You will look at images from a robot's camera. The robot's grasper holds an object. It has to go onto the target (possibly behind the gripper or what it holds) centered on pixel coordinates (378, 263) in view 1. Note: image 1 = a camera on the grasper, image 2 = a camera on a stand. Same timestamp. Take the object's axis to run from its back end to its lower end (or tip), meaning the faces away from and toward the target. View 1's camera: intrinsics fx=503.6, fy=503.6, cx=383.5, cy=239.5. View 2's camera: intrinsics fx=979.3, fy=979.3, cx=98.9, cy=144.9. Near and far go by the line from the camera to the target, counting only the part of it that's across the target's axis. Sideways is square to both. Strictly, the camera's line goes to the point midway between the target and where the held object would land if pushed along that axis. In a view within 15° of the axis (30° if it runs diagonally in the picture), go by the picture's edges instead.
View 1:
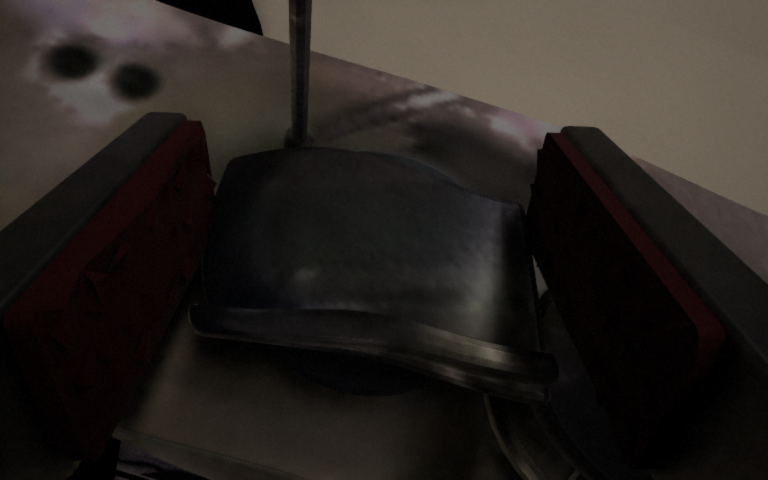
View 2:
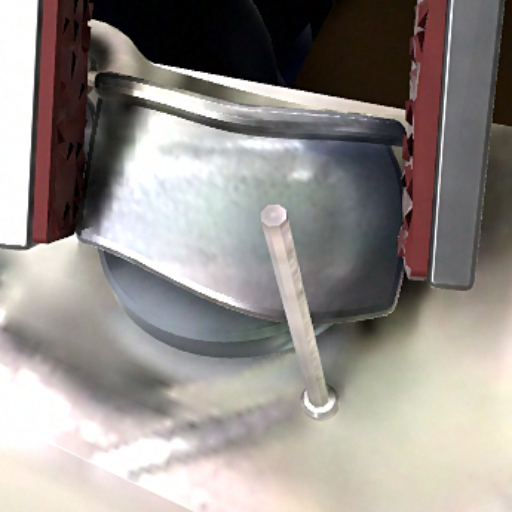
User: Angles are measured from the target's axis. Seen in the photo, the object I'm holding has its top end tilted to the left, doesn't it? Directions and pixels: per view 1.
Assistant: Yes
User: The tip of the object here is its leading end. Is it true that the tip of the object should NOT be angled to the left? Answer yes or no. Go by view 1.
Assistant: no
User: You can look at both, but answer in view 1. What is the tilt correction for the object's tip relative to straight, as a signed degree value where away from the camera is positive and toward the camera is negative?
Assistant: +5°
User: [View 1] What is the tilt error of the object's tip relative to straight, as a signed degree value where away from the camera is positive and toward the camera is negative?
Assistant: -5°
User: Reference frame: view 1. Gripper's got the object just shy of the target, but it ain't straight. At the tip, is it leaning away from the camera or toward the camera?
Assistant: Toward
